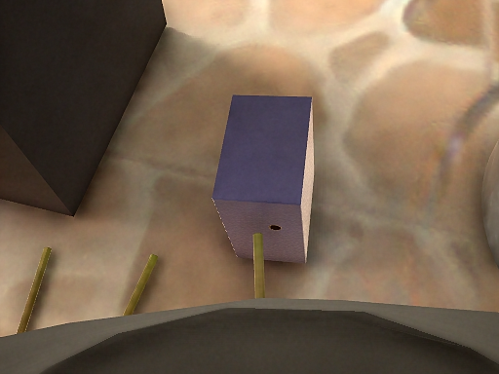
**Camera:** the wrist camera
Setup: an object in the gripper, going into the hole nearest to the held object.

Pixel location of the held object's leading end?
(257, 234)

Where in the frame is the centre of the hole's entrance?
(275, 227)

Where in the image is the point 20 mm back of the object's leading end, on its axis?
(259, 284)

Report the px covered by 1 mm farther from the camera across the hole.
1.0

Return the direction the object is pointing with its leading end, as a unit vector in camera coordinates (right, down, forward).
[-0.01, -0.88, 0.47]

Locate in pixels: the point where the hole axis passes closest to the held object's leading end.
(273, 241)

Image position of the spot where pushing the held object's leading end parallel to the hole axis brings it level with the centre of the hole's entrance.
(259, 220)

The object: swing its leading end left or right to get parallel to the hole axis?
Right

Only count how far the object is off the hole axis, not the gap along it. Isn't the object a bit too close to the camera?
Yes

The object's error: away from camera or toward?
Toward the camera.

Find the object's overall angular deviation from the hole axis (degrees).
8.9°
